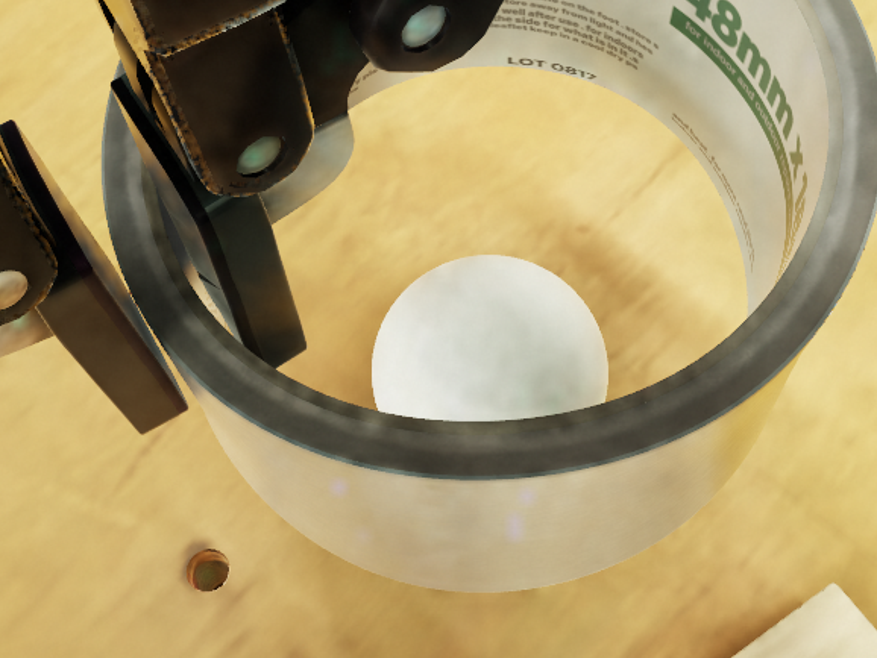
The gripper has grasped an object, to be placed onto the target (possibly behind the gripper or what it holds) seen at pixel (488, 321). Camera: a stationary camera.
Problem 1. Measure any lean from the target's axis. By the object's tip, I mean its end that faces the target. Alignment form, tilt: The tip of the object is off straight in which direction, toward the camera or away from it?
The tip is off straight by 2° away from the camera.
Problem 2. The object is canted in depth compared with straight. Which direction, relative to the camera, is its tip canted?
Away from the camera
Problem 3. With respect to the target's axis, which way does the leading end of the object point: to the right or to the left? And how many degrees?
Left, 1 deg
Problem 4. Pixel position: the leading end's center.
(488, 286)
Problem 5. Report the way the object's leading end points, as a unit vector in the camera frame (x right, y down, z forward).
[0.09, 0.45, 0.89]
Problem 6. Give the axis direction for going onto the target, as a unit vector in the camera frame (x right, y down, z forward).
[0.10, 0.48, 0.87]
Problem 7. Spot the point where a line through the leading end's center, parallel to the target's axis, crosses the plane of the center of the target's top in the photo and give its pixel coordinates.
(489, 319)
